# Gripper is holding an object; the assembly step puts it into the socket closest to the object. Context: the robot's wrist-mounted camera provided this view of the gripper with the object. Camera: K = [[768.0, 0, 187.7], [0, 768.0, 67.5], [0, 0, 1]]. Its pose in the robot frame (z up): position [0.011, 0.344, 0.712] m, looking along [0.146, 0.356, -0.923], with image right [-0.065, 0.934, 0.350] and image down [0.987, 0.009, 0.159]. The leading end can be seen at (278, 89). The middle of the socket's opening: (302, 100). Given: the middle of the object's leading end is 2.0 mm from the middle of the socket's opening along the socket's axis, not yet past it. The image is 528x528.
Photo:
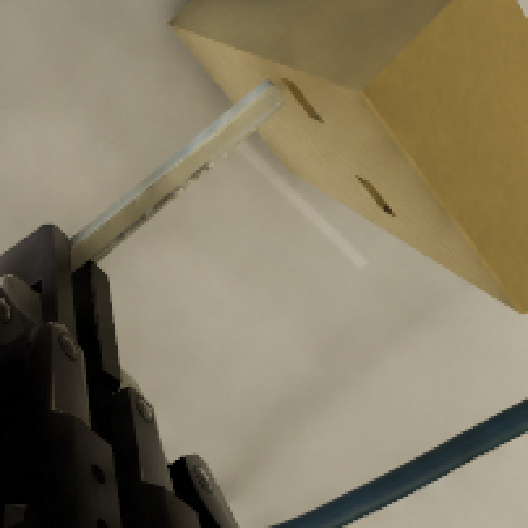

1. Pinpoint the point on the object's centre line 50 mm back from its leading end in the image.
(120, 221)
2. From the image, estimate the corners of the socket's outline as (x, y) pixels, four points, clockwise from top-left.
(278, 76), (293, 82), (326, 124), (310, 117)
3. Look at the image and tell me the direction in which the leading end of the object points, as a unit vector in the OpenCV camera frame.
[0.77, -0.64, -0.02]
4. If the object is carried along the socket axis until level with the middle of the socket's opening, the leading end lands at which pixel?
(284, 84)
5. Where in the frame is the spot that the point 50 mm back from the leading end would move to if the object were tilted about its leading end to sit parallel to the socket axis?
(127, 237)
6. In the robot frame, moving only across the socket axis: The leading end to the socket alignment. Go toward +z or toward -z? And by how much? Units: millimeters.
+z, 4 mm
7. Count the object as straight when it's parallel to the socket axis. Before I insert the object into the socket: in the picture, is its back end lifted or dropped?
Lifted
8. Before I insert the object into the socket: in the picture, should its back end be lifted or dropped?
Dropped
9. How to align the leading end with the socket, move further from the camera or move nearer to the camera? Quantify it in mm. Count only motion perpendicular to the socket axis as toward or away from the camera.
Can't tell exactly from this view: somewhere between 7 mm nearer and 5 mm further. I'd look again from closer, or from another side.
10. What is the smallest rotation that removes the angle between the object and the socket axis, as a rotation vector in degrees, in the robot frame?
[-8, -7, 0]
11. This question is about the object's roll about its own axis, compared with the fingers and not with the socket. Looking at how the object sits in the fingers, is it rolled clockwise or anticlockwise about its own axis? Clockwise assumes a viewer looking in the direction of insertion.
clockwise
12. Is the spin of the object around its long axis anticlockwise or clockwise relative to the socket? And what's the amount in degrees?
Hard to tell from this view: probably between 45 degrees clockwise and 15 degrees clockwise. I'd look again from closer, or from another side.
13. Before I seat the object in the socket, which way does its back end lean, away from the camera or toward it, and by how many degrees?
Away from the camera, by 10 degrees.
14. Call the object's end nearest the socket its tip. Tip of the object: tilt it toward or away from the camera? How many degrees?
Away, 10°
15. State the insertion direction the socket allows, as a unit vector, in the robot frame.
[-0.69, 0.72, 0.00]
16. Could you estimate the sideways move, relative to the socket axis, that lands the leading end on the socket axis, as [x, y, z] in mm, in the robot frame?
[3.2, 3.1, 4.0]
